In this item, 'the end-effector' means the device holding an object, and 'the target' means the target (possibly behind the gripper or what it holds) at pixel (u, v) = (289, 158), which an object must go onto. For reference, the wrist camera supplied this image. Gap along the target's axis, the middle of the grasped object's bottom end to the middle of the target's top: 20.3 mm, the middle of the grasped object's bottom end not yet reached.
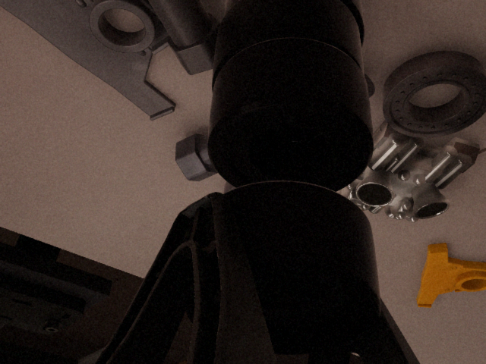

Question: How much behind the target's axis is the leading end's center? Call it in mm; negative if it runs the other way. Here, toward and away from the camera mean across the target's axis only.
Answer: +5

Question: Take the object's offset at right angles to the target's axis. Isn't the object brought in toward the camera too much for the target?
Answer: No

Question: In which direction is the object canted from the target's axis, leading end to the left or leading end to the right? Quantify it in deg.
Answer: 0°

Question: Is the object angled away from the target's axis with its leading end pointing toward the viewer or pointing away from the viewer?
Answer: away

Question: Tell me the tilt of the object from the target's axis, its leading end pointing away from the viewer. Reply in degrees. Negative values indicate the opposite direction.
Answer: +5

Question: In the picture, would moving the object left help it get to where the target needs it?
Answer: No

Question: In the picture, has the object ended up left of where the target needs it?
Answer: Yes

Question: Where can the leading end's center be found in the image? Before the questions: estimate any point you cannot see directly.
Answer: (282,233)

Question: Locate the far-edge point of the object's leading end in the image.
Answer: (282,277)

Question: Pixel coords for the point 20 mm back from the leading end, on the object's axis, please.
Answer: (281,303)

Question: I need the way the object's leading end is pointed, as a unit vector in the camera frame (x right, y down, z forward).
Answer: [0.06, -0.76, 0.64]

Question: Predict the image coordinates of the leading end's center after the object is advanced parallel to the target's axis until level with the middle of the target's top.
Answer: (283,169)

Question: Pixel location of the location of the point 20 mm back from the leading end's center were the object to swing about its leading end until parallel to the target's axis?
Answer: (281,306)
